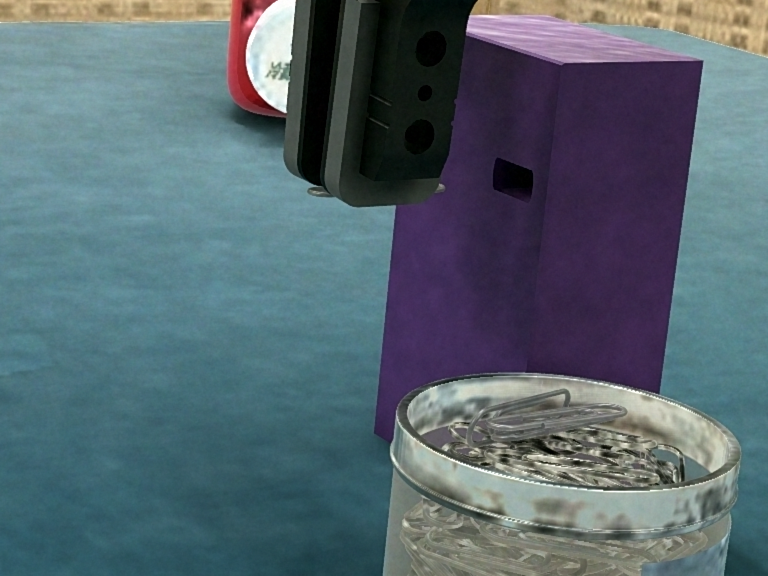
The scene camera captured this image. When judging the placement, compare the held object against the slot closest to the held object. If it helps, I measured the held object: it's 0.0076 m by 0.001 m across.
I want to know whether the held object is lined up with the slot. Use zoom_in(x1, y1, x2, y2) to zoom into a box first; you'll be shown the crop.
zoom_in(390, 80, 580, 270)
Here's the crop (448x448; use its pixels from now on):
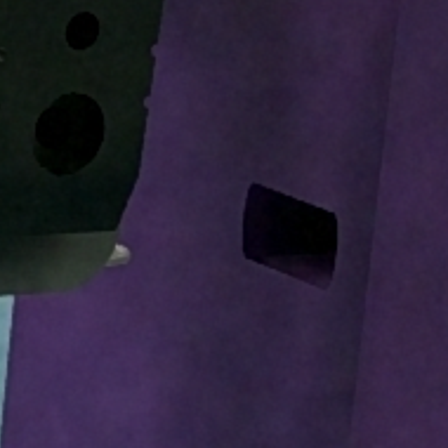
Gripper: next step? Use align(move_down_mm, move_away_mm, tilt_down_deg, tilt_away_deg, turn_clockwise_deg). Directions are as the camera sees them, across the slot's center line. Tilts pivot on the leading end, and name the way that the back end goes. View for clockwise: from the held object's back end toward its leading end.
align(-0.5, -0.7, 0, 0, 3)
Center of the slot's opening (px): (289, 235)
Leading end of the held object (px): (122, 250)
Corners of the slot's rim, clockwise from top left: (247, 179), (340, 215), (331, 293), (239, 255)
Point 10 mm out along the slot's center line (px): (189, 241)
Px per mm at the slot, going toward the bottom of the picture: 12.2
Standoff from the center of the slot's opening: 16.2 mm
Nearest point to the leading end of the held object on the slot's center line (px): (126, 244)
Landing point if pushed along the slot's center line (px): (284, 242)
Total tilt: 0.3°
